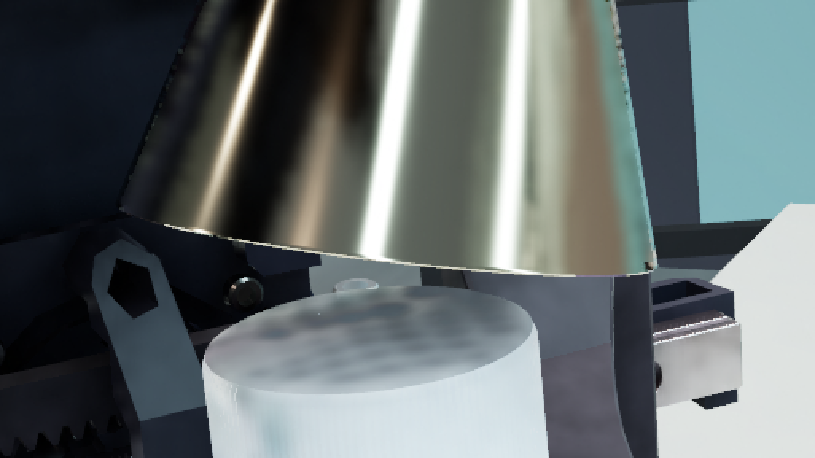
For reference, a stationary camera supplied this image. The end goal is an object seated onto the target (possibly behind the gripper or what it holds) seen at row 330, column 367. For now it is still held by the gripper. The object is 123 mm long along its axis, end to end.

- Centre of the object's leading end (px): (386, 233)
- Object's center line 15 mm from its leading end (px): (404, 79)
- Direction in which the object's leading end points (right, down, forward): [-0.11, 0.98, 0.13]

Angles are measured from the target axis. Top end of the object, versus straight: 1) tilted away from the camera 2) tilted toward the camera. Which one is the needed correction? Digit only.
2

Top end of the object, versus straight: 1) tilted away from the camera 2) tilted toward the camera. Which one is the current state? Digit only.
1

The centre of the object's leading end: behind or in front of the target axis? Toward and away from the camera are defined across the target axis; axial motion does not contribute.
In front

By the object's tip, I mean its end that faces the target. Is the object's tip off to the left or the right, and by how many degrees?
The left, 12°

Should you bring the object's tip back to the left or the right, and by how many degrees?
The right, 12°
